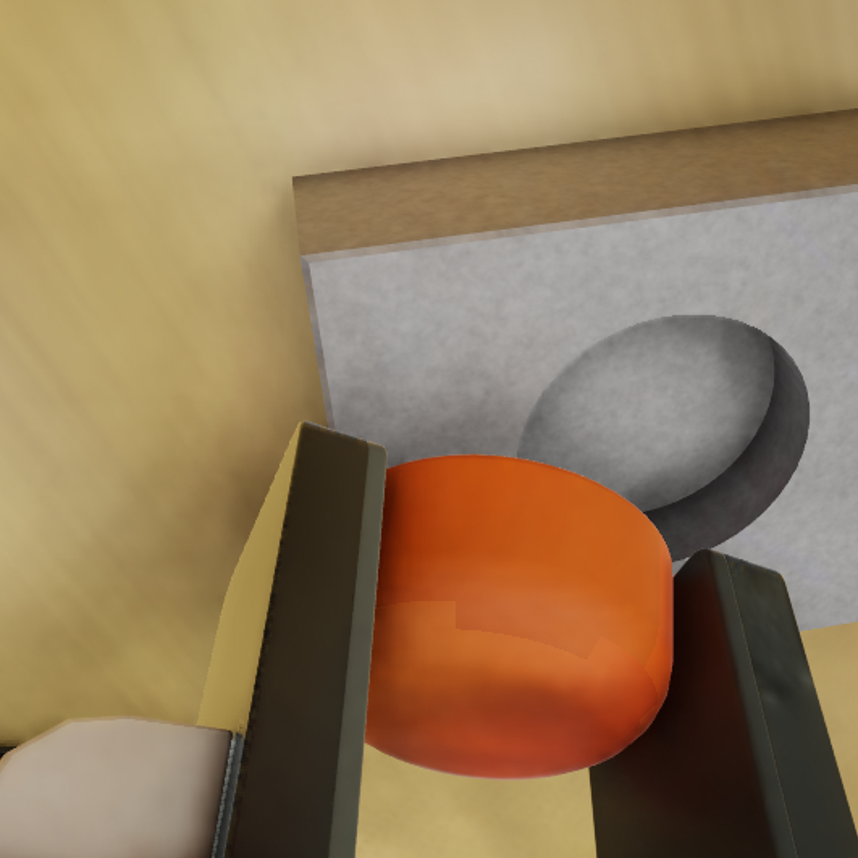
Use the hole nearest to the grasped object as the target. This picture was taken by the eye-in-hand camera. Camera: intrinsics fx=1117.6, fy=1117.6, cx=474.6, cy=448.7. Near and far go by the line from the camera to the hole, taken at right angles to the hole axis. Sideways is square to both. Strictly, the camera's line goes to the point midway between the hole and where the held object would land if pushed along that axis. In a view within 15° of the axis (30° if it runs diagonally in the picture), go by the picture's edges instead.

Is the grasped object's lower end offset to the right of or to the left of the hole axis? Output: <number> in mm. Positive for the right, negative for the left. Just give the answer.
-18.5

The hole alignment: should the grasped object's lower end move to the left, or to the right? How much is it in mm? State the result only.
18.5 mm right

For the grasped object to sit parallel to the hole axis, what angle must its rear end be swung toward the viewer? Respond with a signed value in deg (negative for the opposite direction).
10

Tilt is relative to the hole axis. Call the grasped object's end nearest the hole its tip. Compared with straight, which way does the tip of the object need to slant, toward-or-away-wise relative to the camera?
Away from the camera

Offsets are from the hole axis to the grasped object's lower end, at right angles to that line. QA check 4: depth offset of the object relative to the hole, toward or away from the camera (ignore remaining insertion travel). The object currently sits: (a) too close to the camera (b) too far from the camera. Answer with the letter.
a

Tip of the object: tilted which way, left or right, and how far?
21° to the right

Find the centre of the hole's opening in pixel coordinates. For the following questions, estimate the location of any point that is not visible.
(664, 450)

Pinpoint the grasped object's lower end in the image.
(495, 559)

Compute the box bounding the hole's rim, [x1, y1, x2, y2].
[517, 314, 809, 567]

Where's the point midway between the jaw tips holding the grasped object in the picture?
(494, 574)

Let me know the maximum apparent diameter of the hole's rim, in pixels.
307

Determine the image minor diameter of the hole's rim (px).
235

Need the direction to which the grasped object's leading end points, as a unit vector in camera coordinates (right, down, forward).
[0.11, -0.77, 0.62]

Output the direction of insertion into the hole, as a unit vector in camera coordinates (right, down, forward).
[-0.17, -0.56, 0.81]

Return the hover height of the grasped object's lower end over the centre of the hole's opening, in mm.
18.9

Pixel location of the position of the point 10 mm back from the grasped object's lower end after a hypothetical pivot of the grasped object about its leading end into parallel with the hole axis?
(518, 642)

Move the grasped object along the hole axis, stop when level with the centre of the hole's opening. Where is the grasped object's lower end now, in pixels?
(459, 437)
